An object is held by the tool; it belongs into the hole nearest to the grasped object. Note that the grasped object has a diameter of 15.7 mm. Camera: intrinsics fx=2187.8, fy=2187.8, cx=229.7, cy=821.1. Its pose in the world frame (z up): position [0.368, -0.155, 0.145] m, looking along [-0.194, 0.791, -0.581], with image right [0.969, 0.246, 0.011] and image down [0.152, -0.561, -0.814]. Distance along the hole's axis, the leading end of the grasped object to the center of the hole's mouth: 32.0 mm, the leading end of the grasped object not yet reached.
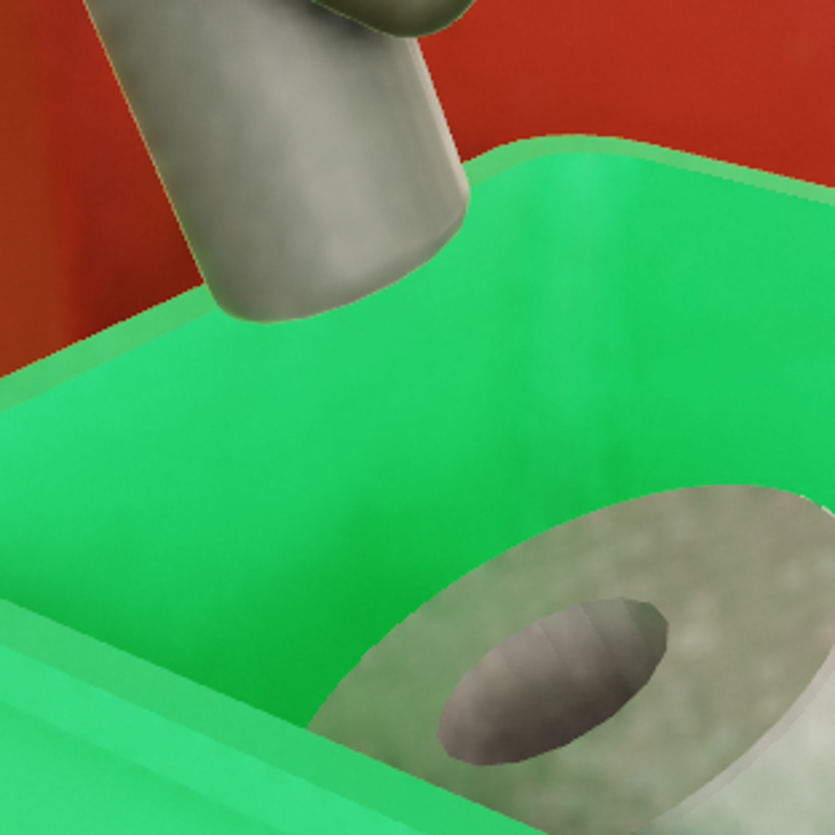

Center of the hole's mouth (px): [550, 679]
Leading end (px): [348, 268]
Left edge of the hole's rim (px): [439, 744]
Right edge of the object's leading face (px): [475, 211]
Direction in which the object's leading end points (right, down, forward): [0.39, 0.79, 0.48]
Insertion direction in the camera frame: [0.51, 0.73, 0.46]
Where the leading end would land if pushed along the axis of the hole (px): [590, 687]
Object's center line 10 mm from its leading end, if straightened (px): [260, 116]
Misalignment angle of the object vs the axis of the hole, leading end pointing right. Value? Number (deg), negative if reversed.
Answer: -8
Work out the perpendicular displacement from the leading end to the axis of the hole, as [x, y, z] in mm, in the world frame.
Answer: [-2.8, 2.5, -1.4]
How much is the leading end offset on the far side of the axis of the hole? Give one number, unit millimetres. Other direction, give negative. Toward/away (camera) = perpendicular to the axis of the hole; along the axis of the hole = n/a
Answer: -3.5
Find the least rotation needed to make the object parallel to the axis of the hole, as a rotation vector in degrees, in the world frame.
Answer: [3, -8, 1]
